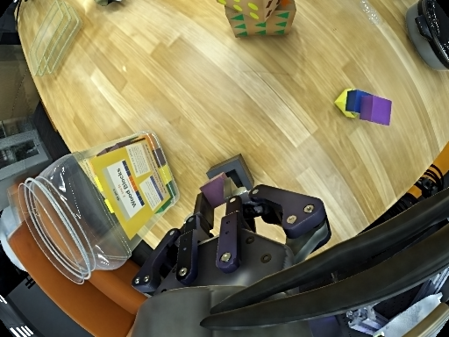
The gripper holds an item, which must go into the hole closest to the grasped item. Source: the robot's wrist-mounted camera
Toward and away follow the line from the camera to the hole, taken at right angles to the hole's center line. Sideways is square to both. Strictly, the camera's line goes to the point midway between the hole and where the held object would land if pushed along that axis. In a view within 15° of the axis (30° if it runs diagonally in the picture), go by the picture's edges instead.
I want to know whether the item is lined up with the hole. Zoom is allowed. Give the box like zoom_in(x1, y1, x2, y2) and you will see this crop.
zoom_in(170, 120, 270, 220)
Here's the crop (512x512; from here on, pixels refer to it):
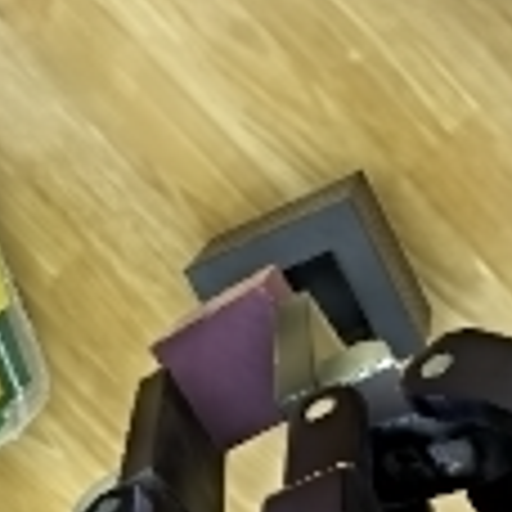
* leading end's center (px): [255, 341]
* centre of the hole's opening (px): [307, 315]
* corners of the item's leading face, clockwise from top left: [175, 319], [276, 262], [335, 363], [235, 417]
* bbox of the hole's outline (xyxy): [237, 249, 378, 377]
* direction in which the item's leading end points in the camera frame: [0.10, -0.14, 0.99]
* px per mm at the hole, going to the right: 4.0
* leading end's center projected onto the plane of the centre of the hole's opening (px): [284, 288]
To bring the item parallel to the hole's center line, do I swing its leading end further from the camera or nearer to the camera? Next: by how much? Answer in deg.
nearer, 12 degrees
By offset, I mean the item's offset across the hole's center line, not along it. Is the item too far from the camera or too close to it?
Too close to the camera, by 3.8 mm.
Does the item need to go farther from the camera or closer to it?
Farther from the camera, by 3.8 mm.
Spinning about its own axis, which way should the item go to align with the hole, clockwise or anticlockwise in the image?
It should go clockwise.
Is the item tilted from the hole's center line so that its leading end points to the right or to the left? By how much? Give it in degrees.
left, 1 degree
